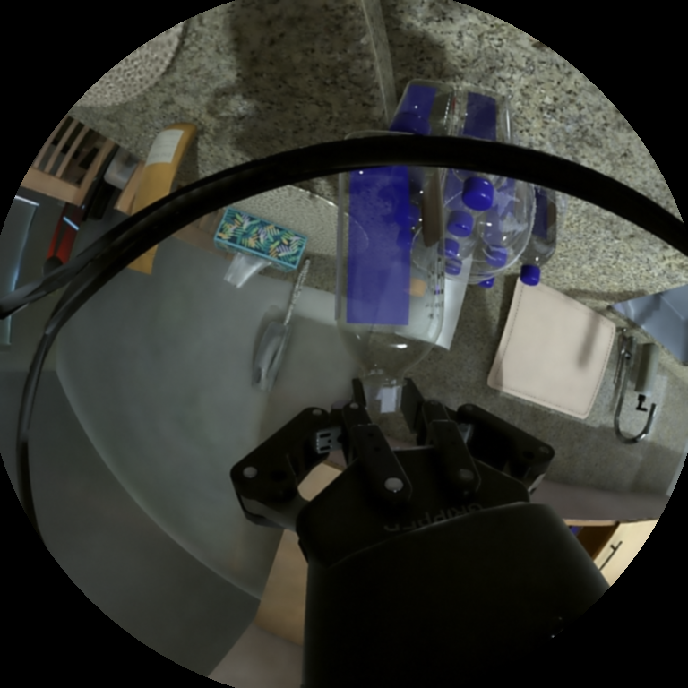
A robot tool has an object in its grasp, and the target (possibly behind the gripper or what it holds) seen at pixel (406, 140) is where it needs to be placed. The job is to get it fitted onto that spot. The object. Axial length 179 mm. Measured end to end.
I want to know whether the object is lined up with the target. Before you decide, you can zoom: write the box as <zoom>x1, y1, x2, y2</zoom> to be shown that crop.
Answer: <zoom>270, 90, 490, 310</zoom>
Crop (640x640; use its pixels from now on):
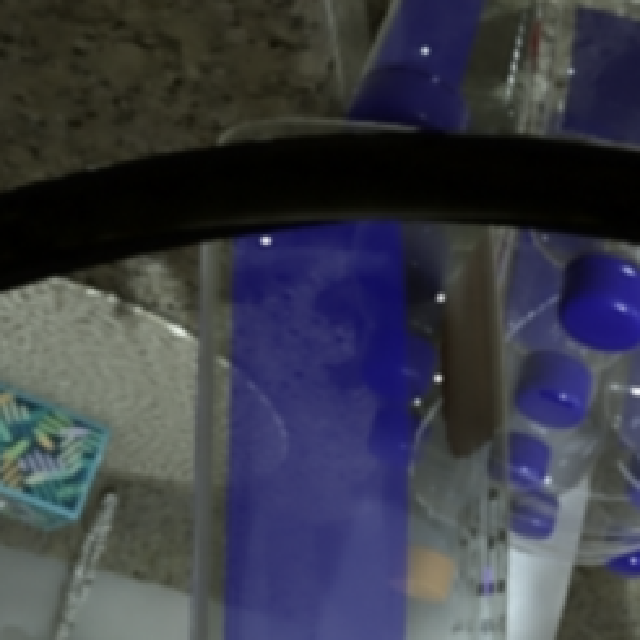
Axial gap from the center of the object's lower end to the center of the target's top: 19.6 mm
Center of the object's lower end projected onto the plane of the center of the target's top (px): [357, 134]

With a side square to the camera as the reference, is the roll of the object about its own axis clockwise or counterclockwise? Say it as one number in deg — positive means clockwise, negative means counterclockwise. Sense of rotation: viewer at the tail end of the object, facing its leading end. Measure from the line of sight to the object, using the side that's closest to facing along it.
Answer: 6.7
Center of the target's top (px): [397, 146]

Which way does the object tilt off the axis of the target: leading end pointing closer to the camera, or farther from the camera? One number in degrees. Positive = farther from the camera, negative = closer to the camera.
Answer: -5.7

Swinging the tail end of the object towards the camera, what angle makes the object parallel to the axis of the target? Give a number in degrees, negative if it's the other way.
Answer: 5.7
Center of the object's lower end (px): [339, 181]

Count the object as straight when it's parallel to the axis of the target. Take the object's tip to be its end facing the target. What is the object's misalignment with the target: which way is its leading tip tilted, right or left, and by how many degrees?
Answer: Left, 16.7 degrees

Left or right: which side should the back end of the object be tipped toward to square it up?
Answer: Left
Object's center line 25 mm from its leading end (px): [342, 263]

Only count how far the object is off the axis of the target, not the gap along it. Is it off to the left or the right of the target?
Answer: left
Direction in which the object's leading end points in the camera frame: [0.03, -0.99, -0.15]
